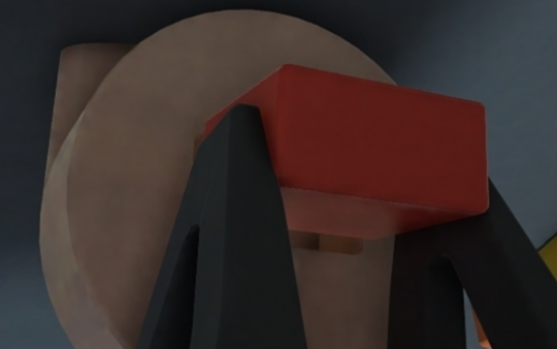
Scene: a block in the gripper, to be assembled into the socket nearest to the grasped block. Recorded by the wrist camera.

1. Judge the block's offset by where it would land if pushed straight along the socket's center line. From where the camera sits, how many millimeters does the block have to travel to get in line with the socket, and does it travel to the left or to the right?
6 mm, to the right

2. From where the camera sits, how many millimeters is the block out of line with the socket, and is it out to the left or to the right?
6 mm, to the left

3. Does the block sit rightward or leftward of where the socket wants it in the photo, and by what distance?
Leftward, 6 mm

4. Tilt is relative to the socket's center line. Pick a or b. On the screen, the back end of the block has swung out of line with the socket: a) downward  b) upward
a

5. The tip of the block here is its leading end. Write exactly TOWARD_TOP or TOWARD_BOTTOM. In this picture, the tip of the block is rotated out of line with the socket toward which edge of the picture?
TOWARD_TOP

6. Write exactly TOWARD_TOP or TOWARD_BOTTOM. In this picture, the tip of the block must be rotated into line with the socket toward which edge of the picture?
TOWARD_BOTTOM

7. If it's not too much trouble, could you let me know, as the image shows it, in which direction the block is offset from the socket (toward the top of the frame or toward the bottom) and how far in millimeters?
Toward the bottom of the frame, 3 mm

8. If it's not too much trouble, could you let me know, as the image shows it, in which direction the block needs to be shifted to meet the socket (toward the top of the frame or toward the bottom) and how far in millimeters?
Toward the top of the frame, 3 mm

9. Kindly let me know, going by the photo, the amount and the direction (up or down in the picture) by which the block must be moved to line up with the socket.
Up, 3 mm
